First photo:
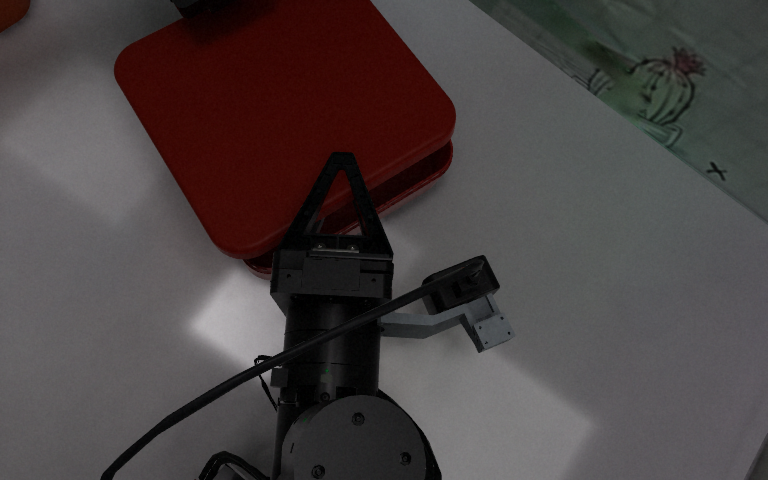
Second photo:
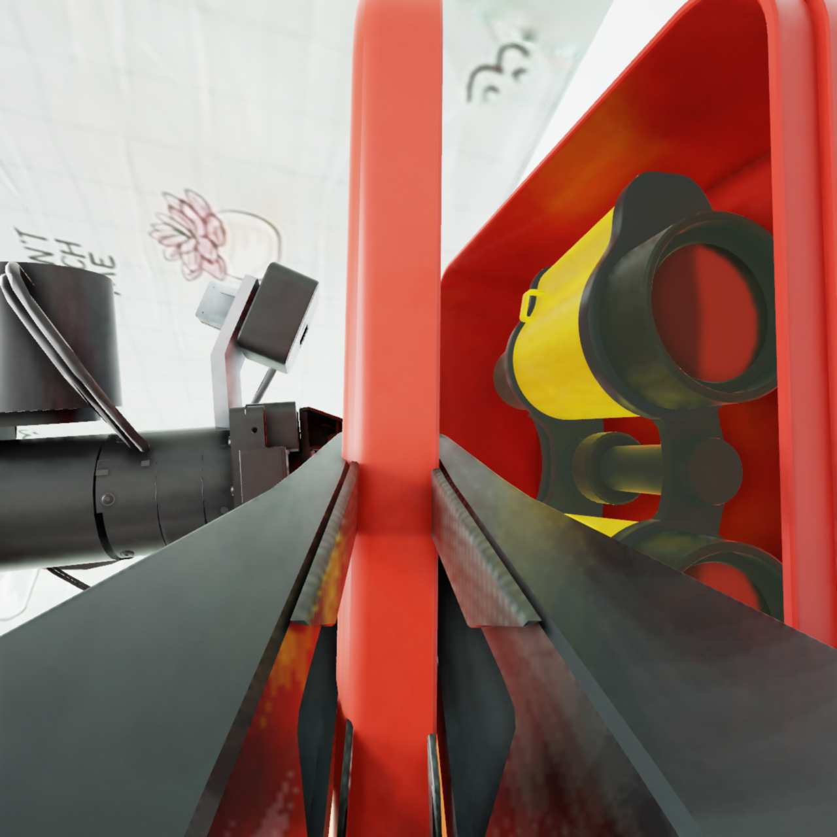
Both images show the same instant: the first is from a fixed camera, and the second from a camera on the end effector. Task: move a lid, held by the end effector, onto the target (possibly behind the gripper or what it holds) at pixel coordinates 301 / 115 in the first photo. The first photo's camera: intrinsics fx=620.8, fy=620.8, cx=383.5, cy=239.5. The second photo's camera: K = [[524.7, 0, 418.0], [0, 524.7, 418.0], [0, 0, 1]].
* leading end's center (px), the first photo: [284, 98]
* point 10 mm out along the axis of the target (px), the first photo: [301, 110]
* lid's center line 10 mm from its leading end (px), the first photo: [282, 90]
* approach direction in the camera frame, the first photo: [-0.15, 0.15, 0.98]
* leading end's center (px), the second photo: [420, 489]
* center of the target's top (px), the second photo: [513, 461]
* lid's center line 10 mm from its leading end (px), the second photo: [387, 489]
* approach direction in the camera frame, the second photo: [0.96, 0.06, 0.27]
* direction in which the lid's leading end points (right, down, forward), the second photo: [1.00, 0.01, 0.02]
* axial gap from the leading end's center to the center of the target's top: 27 mm
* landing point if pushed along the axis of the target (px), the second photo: [502, 491]
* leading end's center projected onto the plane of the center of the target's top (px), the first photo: [284, 112]
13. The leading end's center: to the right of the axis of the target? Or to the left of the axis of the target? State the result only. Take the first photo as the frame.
left
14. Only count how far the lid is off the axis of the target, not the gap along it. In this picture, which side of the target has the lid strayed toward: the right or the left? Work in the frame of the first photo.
It has strayed toward the left.
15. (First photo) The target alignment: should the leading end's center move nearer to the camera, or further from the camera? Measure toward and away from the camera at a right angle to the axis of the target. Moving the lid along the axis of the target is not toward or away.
nearer
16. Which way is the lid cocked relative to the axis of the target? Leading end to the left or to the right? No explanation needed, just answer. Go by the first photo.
right
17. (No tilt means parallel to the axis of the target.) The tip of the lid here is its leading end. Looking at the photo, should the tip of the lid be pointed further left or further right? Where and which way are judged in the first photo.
It should be pointed further left.
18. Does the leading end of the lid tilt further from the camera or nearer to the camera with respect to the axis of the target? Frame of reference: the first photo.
nearer
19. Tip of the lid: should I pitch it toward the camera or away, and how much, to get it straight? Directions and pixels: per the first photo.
Away, 12°
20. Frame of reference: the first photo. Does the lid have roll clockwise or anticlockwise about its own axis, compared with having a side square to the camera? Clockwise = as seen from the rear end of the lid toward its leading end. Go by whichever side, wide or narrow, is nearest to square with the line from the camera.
anticlockwise
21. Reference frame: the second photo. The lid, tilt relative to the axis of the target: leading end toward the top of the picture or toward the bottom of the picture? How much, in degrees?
1° up
